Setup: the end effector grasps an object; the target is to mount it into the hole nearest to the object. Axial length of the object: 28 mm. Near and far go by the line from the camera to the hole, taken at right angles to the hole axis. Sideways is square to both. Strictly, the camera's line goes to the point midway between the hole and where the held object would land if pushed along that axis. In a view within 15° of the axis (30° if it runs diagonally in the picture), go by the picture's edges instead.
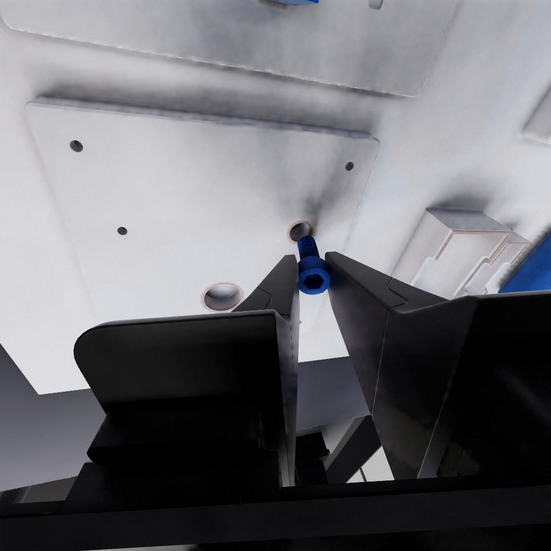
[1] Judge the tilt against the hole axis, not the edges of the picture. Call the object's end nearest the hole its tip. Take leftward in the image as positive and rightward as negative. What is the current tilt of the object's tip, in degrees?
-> -8°

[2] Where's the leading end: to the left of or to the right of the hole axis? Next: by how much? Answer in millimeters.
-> Right, 0.4 mm

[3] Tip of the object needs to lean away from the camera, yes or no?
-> No

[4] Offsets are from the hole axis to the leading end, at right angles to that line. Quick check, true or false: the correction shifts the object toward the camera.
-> True

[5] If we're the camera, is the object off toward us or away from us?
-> away from us
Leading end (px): (306, 243)
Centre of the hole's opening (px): (299, 232)
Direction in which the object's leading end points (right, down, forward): [-0.01, -0.59, 0.81]
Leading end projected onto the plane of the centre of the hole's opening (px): (304, 240)
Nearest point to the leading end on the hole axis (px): (301, 235)
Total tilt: 14°
